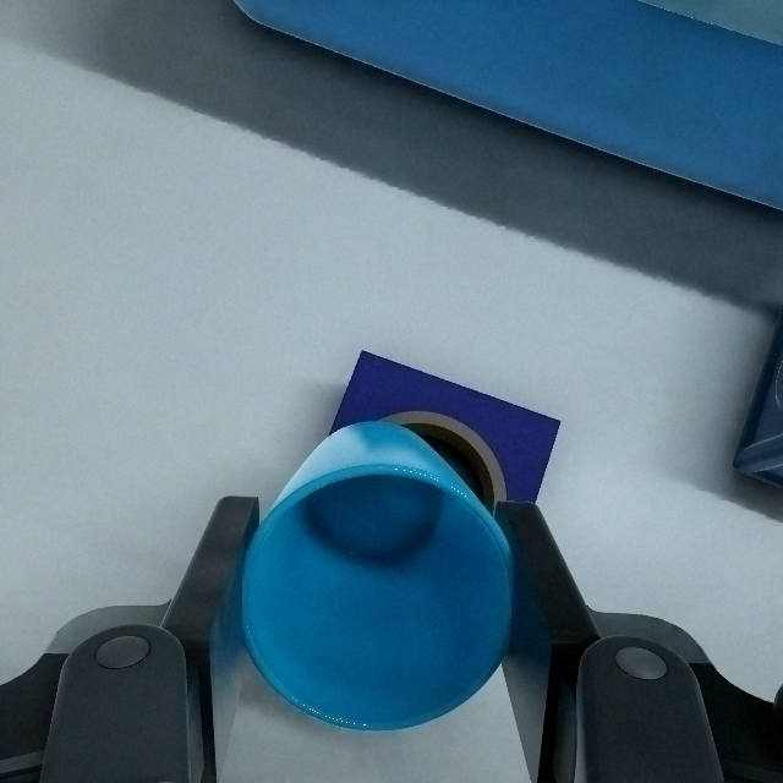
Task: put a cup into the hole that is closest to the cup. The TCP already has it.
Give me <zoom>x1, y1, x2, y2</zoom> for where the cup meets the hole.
<zoom>190, 310, 560, 680</zoom>
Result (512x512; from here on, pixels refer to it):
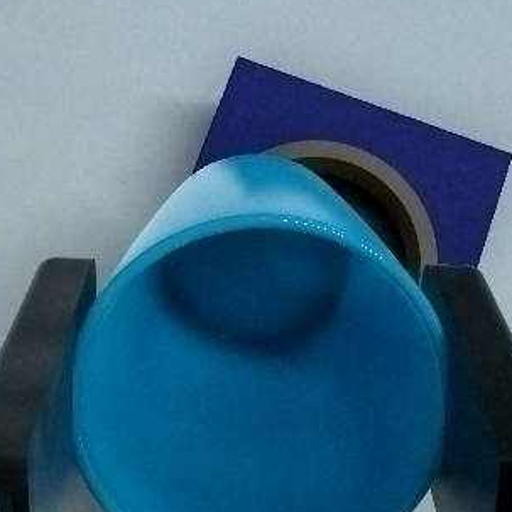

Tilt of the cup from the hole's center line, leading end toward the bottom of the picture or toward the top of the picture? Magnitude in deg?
23° up

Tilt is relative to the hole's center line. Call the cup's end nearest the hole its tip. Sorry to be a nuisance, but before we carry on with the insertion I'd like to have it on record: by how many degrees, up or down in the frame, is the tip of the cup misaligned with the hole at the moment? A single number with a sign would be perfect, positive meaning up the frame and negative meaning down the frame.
+23°

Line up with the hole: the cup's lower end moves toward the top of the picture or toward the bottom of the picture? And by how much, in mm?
0.2 mm up
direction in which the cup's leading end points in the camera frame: [-0.04, -0.16, 0.99]
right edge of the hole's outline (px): [420, 259]

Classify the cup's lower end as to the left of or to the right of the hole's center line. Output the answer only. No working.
left
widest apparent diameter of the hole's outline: 211 px
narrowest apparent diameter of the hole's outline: 207 px
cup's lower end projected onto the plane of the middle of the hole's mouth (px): [254, 260]

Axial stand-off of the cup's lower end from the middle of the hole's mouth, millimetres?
Can't tell exactly from nearly end-on: about 0 to 18 mm. A look from the side would settle it.
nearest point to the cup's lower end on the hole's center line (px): [322, 250]
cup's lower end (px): [254, 251]
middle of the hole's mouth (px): [316, 259]
